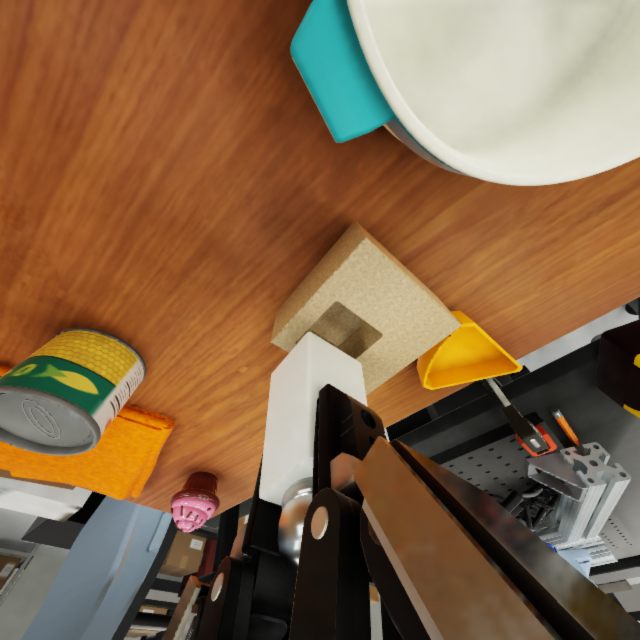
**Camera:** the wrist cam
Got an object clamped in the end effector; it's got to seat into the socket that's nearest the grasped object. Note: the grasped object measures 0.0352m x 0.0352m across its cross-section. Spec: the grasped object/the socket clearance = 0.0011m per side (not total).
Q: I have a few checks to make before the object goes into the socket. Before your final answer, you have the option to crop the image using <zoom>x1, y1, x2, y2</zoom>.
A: <zoom>210, 190, 470, 450</zoom>
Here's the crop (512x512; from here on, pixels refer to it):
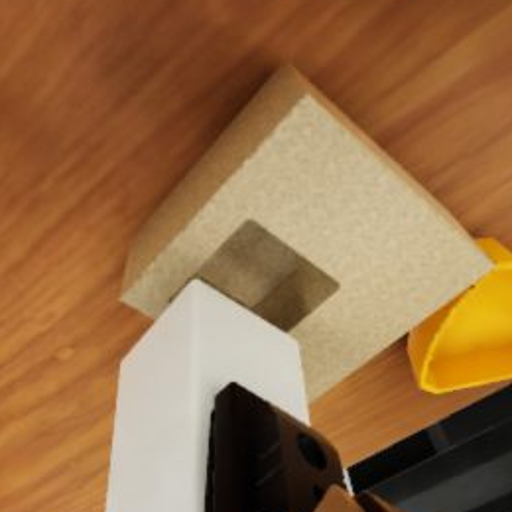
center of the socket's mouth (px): (253, 294)
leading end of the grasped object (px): (208, 351)
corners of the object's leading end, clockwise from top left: (194, 274), (300, 340), (220, 415), (118, 362)
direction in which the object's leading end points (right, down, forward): [-0.03, -0.50, 0.87]
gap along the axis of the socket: 18.1 mm
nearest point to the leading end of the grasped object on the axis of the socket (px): (260, 336)
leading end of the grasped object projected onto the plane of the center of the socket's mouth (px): (207, 308)
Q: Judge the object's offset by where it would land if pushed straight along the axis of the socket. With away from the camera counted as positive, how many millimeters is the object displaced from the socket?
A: 4.0 mm
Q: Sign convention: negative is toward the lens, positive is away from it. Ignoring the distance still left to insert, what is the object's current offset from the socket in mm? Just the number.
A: 4.0
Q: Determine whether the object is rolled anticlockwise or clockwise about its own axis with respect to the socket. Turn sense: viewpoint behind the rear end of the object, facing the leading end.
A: anticlockwise
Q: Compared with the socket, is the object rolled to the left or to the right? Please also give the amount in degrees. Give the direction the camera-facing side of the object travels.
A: 2° left
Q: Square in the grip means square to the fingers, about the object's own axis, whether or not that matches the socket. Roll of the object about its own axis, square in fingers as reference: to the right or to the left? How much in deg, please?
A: 1° left
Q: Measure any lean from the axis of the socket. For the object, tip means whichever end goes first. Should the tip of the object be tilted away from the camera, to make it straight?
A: No
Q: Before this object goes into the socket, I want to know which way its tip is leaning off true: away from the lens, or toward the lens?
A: Away from the lens
